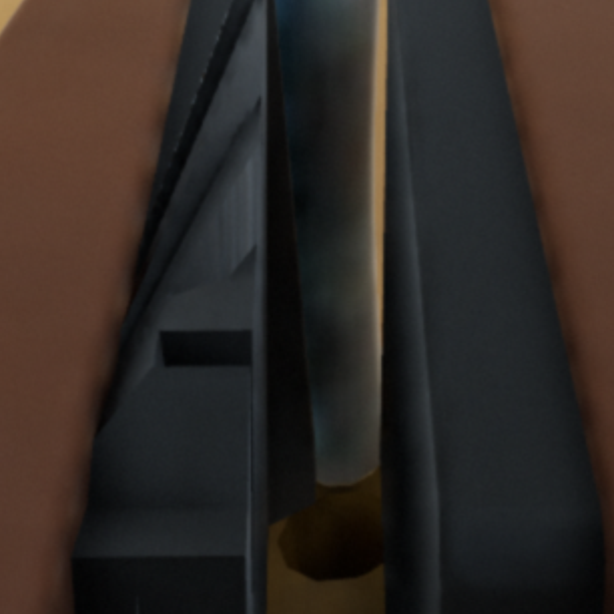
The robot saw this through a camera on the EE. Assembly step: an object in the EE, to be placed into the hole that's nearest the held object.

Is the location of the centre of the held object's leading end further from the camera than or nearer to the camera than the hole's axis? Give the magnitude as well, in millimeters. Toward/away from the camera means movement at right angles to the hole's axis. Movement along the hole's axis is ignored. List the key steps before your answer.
Leading end at (339, 467), hole at (341, 534)
Gap along the axis ≈ 1.5 mm
Pushed straight in, it lands at (342, 491)
Its miss has a component of 42.6 px further from the camera
Scale that way ≈ 14.96 px/mm
Offset = 42.6 / 14.96 = 2.8 mm
Final answer: 2.8 mm further
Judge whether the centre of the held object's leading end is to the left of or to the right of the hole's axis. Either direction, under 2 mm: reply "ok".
ok
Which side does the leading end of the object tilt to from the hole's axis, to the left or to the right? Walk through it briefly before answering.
Leading end at (339, 467)
20 mm back along its center line: (329, 107)
If it were straight, that would be at (280, 105)
The difference has a component of 48.6 px to the right
At about 23.41 px/mm, that's 48.6 / 23.41 = 2.1 mm
Its rear end leans asin(2.1 / 20) = 6° that way, so its leading end points to the left
Final answer: left
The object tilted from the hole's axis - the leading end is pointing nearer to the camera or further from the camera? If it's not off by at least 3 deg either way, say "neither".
neither
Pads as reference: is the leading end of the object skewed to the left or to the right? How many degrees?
1 deg right
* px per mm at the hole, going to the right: 21.4
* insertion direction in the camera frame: [0.13, 0.90, 0.42]
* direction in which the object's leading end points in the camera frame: [0.02, 0.90, 0.44]
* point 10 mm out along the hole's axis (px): (313, 363)
